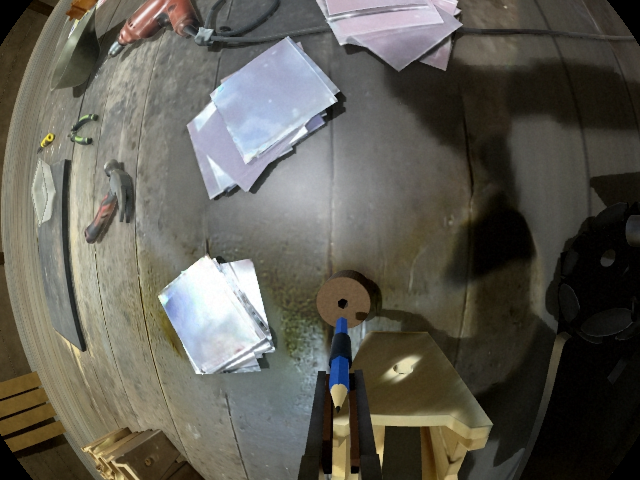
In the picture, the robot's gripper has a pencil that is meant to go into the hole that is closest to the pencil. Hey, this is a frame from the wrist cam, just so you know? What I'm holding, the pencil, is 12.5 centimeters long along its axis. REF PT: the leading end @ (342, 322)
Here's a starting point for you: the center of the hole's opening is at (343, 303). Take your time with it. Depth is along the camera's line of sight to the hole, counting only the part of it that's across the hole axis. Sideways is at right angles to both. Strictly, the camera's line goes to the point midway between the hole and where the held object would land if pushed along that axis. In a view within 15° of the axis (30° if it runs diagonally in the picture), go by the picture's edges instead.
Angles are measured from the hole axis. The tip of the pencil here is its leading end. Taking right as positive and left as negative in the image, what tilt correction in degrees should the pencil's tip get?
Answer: 5°

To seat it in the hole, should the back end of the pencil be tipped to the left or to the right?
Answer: left

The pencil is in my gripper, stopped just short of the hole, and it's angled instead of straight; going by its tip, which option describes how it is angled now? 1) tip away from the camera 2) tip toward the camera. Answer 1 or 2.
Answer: 1

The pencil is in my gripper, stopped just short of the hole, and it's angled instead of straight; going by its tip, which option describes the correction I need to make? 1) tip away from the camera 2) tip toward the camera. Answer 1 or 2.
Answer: 2

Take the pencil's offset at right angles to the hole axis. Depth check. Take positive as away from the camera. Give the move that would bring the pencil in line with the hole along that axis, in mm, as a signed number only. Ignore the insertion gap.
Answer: -2.1
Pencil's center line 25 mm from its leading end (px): (341, 331)
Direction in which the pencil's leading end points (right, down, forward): [0.09, 0.05, 0.99]

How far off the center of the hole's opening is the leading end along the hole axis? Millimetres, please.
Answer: Can't tell exactly from this far: about 25 to 50 mm. A closer look would help.
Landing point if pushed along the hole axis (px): (348, 308)
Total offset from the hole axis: 6.4 mm
